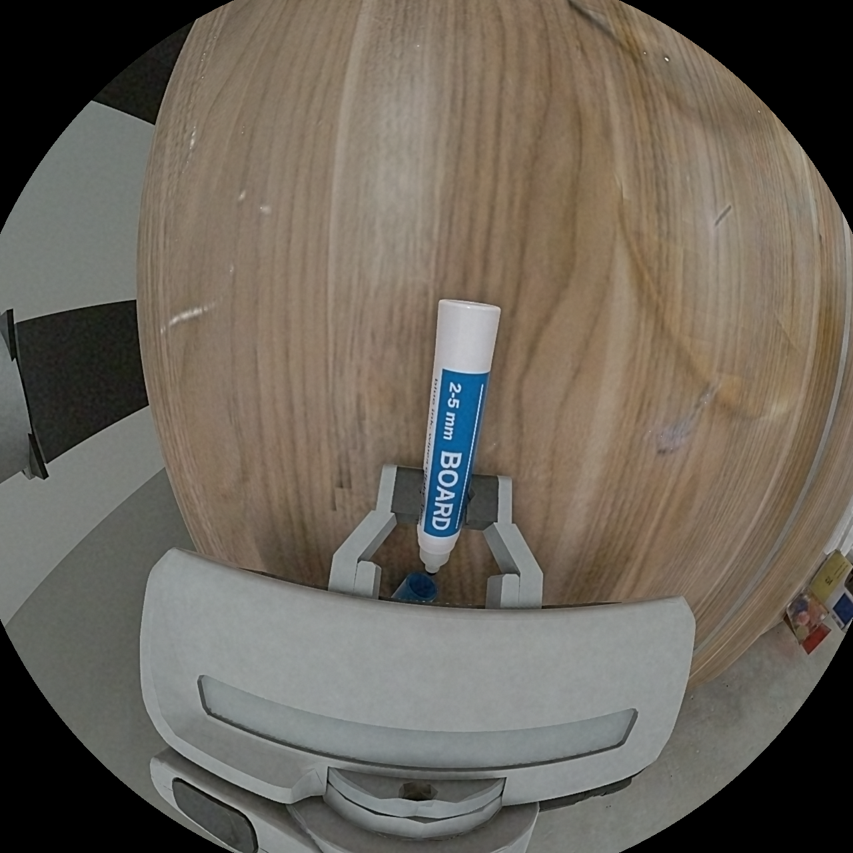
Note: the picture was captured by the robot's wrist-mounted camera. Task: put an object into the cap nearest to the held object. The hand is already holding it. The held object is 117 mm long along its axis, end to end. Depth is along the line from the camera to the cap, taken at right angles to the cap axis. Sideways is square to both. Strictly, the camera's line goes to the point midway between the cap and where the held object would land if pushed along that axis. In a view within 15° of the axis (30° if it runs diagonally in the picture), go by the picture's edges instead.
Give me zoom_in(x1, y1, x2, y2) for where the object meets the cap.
zoom_in(380, 530, 490, 640)
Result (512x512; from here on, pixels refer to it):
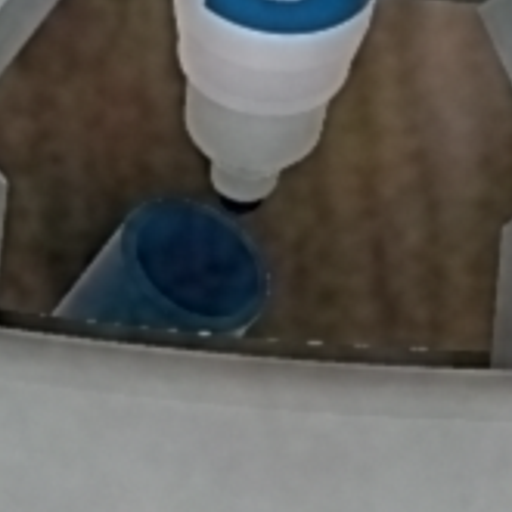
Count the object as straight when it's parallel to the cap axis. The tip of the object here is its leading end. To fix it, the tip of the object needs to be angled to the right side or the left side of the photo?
It needs to be angled to the left side.
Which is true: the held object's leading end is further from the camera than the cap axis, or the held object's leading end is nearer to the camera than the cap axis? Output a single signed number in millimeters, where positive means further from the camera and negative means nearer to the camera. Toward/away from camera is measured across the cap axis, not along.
-1.9
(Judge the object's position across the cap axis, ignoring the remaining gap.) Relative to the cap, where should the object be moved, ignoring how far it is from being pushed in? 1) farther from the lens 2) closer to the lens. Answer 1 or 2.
1
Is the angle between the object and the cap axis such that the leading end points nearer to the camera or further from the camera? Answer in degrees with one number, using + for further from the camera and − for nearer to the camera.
14
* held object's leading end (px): (237, 214)
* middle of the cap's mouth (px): (197, 261)
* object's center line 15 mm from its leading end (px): (253, 118)
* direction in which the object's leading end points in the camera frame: [-0.09, 0.90, 0.43]
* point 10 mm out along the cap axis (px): (242, 207)
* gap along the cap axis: 10.6 mm
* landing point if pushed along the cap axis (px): (189, 271)
